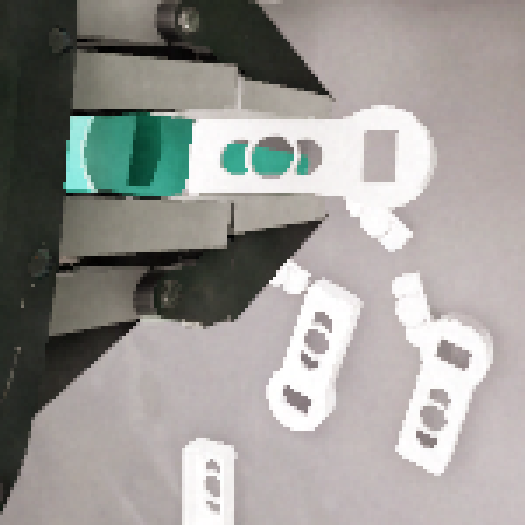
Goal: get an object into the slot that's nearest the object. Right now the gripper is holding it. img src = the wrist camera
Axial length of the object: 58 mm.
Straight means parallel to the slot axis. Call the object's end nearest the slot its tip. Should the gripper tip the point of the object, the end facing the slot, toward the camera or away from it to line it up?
Away from it
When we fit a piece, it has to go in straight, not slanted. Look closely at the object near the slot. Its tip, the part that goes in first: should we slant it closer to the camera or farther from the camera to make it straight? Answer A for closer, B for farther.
B
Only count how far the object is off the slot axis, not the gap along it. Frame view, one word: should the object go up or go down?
up
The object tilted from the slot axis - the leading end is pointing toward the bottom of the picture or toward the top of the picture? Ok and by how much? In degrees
0 degrees
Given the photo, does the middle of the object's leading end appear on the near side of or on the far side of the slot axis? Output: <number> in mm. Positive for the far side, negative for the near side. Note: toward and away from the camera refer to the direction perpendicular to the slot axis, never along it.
-3.6
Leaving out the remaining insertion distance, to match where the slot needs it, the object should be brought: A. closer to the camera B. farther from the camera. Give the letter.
B
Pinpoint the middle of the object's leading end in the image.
(199, 158)
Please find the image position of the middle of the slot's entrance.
(147, 149)
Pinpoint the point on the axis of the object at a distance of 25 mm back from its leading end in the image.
(300, 157)
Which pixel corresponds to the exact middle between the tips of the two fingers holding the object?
(273, 156)
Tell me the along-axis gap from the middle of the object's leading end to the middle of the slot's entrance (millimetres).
20.7
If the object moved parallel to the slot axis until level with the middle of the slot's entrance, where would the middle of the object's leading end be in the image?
(133, 157)
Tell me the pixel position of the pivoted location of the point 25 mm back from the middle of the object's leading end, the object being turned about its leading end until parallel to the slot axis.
(284, 158)
